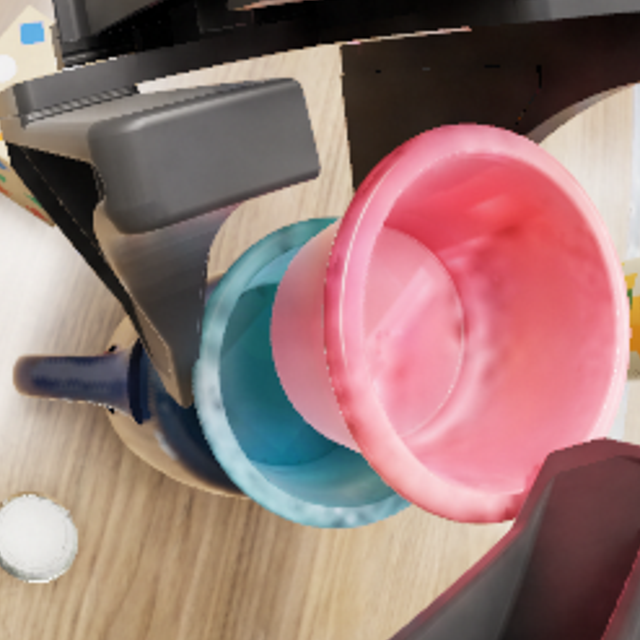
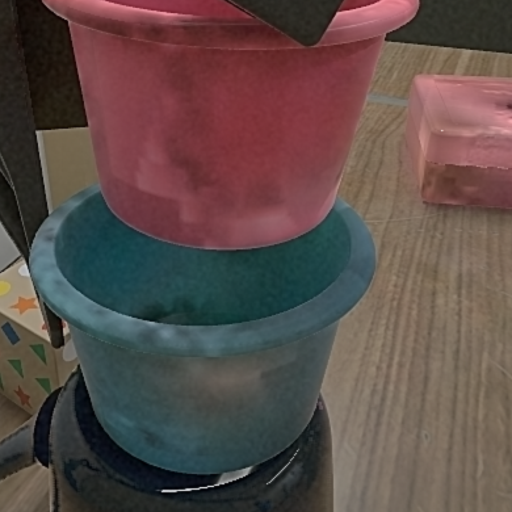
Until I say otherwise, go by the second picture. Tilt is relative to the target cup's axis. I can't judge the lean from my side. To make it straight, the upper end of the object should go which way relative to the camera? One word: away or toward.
away
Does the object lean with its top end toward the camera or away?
toward
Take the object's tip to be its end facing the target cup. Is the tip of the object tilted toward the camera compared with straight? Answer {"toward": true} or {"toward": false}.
{"toward": false}
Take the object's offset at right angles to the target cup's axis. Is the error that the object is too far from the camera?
Yes
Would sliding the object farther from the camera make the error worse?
Yes
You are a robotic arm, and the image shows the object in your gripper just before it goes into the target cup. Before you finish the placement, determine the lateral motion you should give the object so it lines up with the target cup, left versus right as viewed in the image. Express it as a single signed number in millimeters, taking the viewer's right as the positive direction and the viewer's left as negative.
-3.6 mm
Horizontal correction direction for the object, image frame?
left
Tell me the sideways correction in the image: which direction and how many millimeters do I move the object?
Left, 3.6 mm
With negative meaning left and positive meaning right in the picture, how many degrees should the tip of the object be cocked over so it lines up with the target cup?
2°
